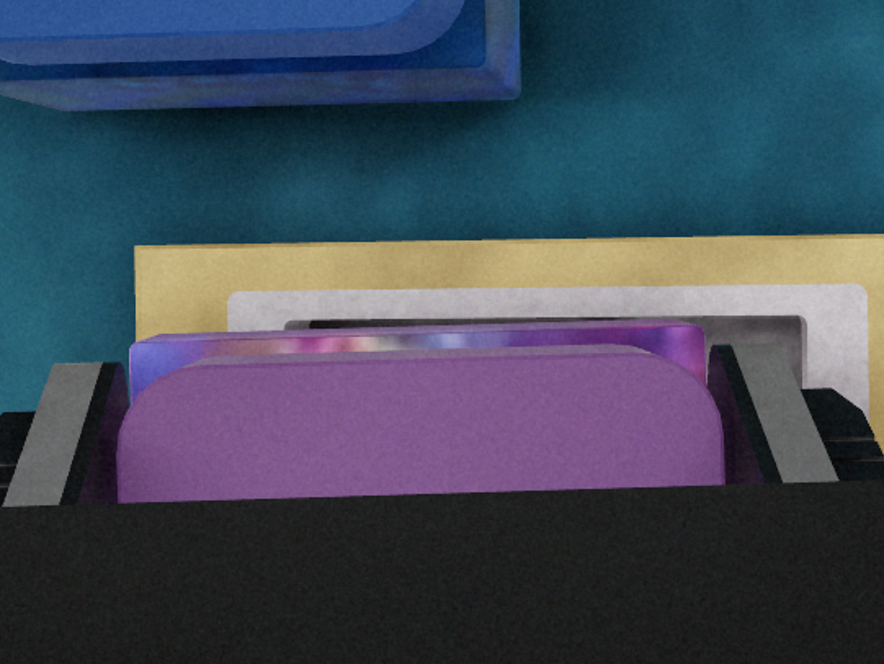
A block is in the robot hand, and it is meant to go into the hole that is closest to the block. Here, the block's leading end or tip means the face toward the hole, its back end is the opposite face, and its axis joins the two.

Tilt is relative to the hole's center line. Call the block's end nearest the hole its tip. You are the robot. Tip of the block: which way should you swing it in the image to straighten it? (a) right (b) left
a

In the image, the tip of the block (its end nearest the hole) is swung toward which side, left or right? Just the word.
left

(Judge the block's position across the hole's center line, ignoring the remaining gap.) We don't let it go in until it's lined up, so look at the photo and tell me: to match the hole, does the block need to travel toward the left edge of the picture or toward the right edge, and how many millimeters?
Toward the right edge, 13.5 mm

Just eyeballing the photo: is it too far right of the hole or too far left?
It's too far left.

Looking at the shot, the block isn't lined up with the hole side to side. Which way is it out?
Left
